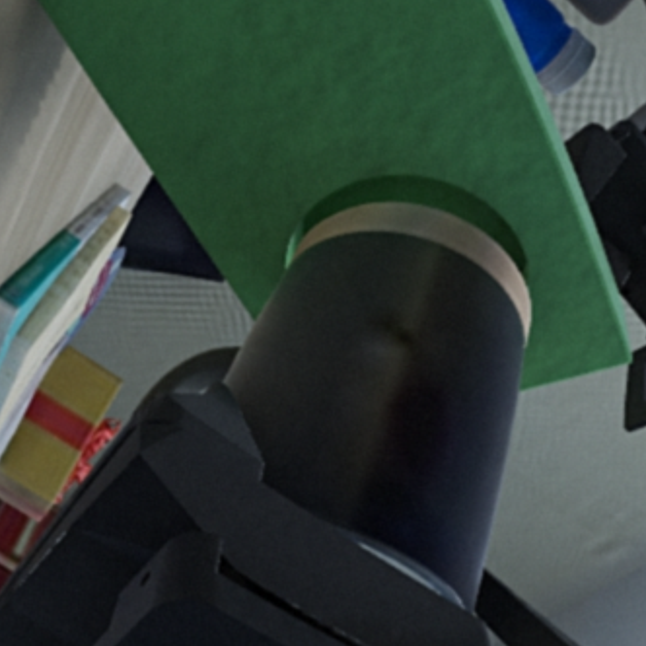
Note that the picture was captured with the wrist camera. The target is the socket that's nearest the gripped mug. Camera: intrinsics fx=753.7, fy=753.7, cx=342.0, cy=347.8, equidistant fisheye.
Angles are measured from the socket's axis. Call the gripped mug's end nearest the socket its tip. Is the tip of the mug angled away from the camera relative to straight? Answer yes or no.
no
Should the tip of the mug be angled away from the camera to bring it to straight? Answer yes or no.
yes
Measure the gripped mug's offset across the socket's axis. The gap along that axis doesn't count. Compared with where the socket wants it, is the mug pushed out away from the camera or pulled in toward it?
Pulled in
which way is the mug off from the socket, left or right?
right
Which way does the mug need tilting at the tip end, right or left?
Left
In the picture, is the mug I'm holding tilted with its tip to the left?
No
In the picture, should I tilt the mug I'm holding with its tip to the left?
Yes
